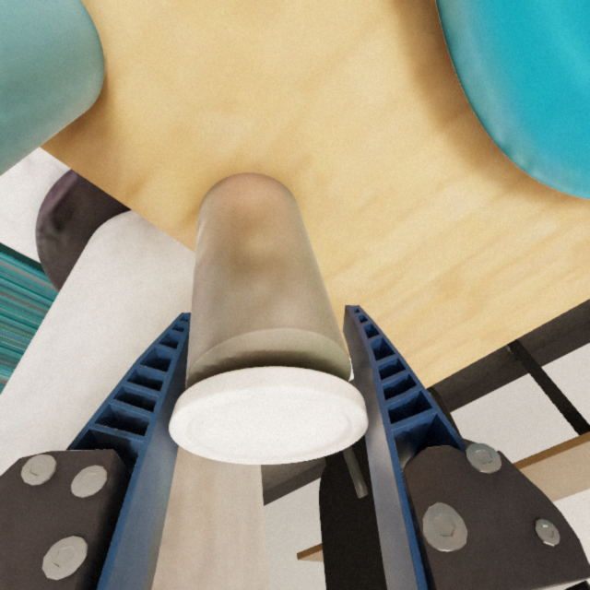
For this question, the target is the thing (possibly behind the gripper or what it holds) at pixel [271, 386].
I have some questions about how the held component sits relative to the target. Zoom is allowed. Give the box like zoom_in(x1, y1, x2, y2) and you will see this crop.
zoom_in(120, 230, 460, 570)
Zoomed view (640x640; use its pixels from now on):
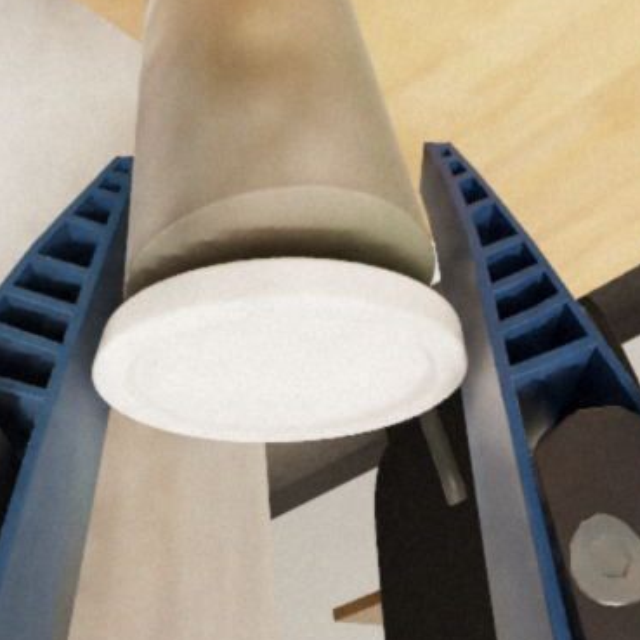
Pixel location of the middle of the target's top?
x=285, y=294
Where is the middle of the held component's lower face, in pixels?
x=284, y=345
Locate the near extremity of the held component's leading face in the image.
x=268, y=253
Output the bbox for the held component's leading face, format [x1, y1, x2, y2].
[103, 254, 460, 406]
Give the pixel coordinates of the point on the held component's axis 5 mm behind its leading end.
x=284, y=387
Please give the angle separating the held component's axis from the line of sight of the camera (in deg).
67°
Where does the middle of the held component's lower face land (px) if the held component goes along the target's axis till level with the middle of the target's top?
x=279, y=304
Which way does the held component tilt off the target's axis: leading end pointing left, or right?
Right
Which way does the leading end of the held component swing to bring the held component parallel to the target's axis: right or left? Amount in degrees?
Left, 7°
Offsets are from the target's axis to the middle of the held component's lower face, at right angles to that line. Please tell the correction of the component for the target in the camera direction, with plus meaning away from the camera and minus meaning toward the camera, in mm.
-2.0 mm
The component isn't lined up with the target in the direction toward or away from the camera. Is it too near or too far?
Too far
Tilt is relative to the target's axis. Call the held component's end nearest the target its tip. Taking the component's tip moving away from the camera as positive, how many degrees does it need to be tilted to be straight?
6°
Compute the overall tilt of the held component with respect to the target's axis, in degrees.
9°
